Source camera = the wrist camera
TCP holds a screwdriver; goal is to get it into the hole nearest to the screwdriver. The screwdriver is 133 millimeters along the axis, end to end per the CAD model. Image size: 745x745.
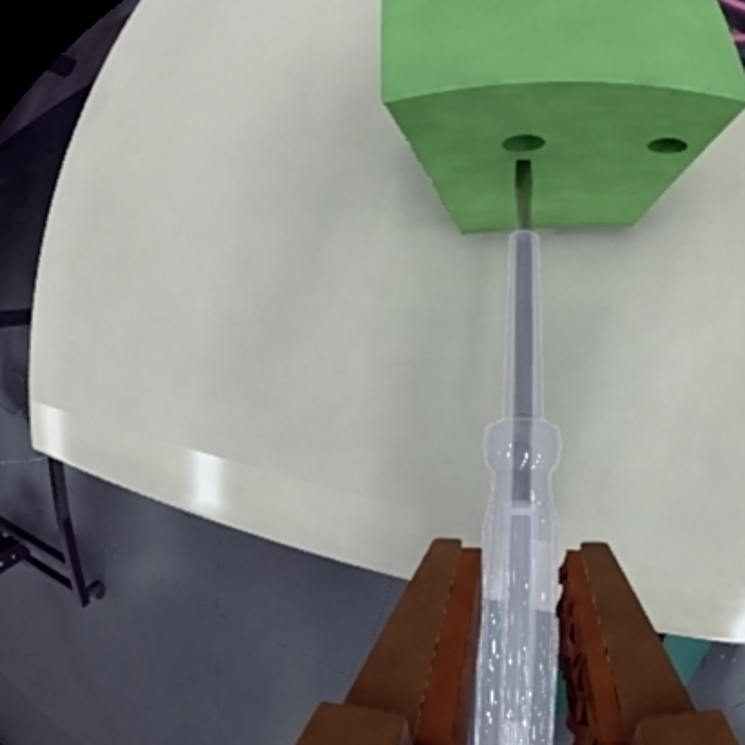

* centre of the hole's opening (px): [523, 143]
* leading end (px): [523, 160]
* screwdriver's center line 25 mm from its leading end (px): [523, 245]
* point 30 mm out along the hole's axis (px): [537, 276]
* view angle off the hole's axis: 62.0 deg
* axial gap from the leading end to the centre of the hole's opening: 1.7 mm
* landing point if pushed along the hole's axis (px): [522, 153]
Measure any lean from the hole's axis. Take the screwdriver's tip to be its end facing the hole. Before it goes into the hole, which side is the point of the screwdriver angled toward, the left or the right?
It's angled toward the right.
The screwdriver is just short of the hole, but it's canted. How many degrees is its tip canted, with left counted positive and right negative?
-3.6°
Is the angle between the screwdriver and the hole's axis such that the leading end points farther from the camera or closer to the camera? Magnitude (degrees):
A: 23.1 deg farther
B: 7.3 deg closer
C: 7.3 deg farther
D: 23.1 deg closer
A
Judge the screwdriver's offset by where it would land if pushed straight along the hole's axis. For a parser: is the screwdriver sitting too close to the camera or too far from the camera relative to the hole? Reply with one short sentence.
It is too far from the camera.
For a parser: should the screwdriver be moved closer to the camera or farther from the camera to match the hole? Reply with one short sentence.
It should be moved closer to the camera.
